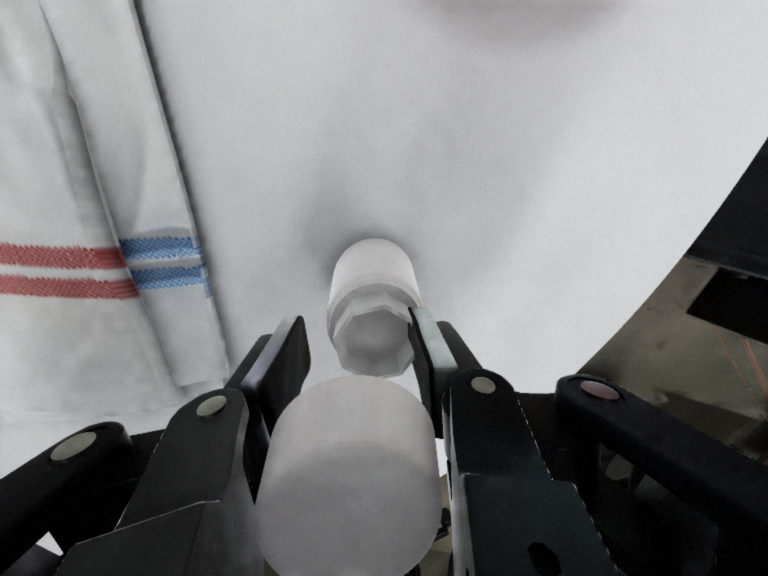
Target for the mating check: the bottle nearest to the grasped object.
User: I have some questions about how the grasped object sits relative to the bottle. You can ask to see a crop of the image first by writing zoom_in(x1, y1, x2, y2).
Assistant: zoom_in(190, 236, 530, 576)
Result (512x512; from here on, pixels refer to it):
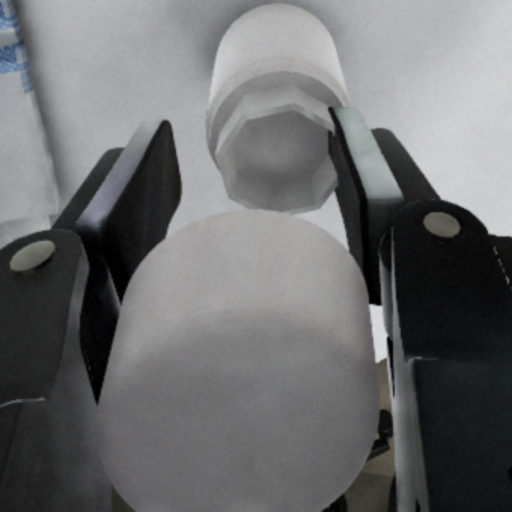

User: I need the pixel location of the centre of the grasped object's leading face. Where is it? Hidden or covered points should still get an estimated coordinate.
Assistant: [247, 323]

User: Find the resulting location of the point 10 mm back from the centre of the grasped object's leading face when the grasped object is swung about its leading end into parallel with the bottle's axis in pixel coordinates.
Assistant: [243, 406]

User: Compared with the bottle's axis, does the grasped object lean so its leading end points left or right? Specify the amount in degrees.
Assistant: 0°

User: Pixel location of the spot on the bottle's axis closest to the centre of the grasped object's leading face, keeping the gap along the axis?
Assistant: [293, 304]

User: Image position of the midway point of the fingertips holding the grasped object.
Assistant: [253, 141]

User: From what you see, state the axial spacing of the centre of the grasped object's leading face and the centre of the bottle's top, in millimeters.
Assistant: 34.3 mm

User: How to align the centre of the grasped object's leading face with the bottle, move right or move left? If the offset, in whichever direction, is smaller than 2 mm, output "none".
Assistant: right

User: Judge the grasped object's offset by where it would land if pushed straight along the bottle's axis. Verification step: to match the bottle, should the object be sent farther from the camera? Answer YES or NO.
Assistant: NO

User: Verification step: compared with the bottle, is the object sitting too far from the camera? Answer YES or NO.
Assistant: YES

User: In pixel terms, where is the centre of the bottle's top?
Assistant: [282, 164]

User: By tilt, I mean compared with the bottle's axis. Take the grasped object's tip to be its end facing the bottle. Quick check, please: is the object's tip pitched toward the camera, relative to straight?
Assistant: No

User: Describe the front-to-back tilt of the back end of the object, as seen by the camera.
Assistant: Leaning toward the camera

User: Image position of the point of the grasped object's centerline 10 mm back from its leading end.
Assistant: [243, 400]

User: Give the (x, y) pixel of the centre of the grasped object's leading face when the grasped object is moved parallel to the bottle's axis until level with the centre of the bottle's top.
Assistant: [253, 177]
